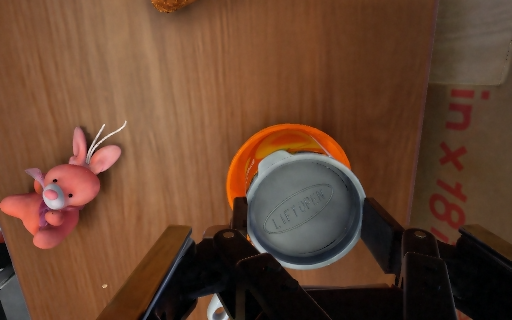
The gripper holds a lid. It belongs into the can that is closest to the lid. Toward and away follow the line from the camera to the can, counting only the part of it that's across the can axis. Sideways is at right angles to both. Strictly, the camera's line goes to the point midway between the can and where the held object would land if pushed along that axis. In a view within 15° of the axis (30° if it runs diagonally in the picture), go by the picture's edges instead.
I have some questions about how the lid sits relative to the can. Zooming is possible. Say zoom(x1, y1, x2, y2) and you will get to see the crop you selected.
zoom(230, 80, 430, 280)
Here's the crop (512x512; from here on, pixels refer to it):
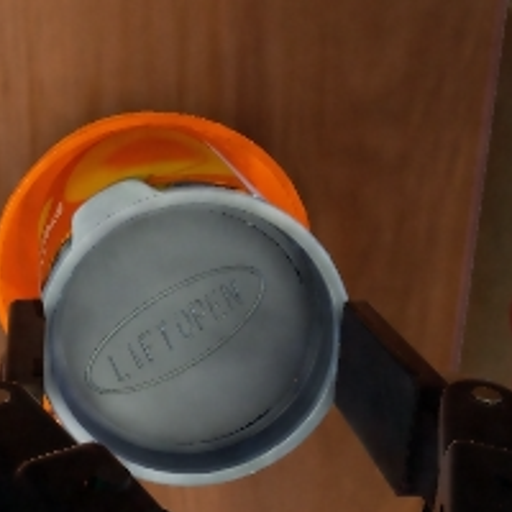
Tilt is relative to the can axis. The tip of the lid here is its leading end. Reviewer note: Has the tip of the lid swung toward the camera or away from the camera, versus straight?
The tip has swung 6° away from the camera.
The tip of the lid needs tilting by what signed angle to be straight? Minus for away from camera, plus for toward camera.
+6°
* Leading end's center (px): (185,328)
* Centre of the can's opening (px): (175,306)
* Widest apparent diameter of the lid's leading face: 274 px
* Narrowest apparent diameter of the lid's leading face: 255 px
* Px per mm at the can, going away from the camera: 3.8
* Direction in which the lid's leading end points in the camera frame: [-0.03, -0.20, 0.98]
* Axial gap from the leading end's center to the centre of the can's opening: 12 mm
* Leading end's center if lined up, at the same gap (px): (185,330)
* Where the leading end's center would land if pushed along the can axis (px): (175,304)
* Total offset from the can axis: 0 mm
